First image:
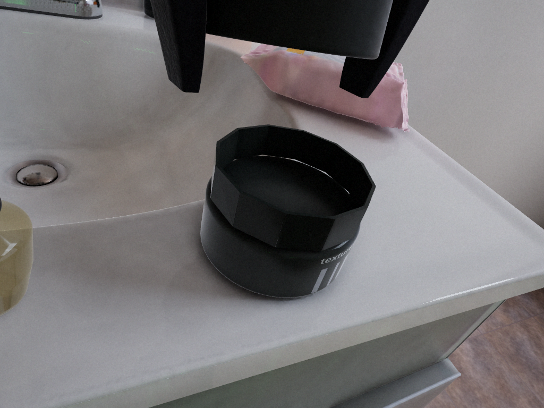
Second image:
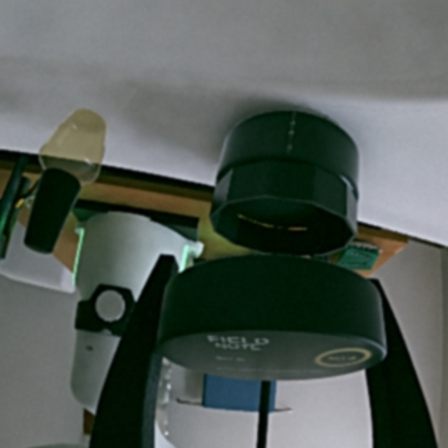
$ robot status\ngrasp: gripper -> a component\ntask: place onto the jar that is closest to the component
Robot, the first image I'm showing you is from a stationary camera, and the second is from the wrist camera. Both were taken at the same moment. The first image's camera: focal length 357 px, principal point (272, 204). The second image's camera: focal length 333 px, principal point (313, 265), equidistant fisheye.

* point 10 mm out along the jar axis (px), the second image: (279, 253)
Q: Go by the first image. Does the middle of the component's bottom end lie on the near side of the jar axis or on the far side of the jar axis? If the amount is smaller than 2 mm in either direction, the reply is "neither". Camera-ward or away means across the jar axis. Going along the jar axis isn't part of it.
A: far side
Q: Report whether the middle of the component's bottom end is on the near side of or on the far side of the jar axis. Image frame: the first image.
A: far side
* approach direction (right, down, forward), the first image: [-0.22, 0.77, 0.60]
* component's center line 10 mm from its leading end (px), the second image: (271, 335)
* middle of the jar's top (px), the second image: (281, 232)
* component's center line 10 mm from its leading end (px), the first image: (283, 13)
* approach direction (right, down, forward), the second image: [0.07, -0.95, 0.30]
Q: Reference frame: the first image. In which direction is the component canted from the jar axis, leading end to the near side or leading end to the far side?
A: near side
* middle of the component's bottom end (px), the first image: (279, 43)
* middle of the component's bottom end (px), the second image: (272, 307)
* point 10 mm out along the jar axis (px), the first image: (302, 142)
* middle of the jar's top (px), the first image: (296, 163)
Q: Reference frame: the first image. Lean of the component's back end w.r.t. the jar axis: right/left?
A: left
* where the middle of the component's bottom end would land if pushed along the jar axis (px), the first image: (259, 133)
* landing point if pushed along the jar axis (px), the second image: (283, 207)
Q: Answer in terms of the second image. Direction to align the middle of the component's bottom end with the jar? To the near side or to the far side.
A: far side
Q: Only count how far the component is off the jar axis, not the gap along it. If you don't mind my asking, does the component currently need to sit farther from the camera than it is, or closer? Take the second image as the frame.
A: farther
